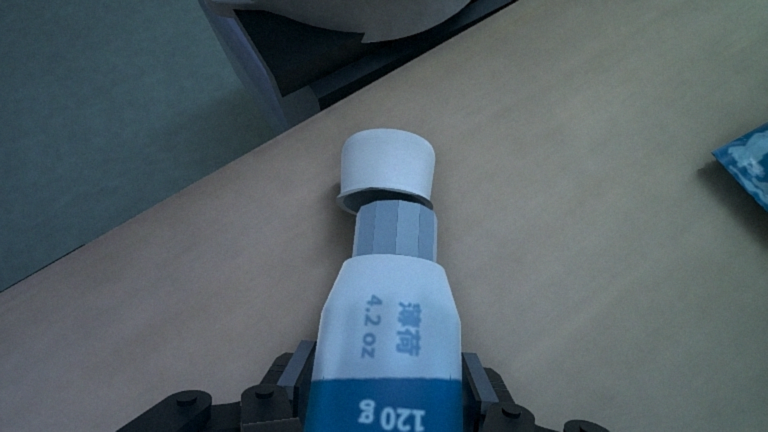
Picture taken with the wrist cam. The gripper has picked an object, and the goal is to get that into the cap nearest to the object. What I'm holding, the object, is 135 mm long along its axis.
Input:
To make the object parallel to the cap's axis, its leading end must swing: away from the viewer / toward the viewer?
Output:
Toward
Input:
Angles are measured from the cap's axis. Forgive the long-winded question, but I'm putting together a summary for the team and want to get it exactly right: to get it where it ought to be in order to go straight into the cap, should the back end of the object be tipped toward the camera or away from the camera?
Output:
Away
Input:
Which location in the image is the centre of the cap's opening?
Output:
(384, 205)
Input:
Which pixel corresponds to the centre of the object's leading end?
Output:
(397, 217)
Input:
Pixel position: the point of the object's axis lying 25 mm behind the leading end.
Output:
(393, 276)
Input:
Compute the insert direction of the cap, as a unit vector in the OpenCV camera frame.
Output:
[0.08, -0.95, 0.31]
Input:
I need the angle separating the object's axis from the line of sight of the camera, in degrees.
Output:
65.5
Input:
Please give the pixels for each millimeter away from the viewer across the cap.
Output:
0.8
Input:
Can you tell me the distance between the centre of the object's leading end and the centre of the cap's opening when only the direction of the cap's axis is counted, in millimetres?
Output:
4.8
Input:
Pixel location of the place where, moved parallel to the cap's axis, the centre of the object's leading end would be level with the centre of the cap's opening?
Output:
(397, 206)
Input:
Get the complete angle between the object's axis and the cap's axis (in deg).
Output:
6.3
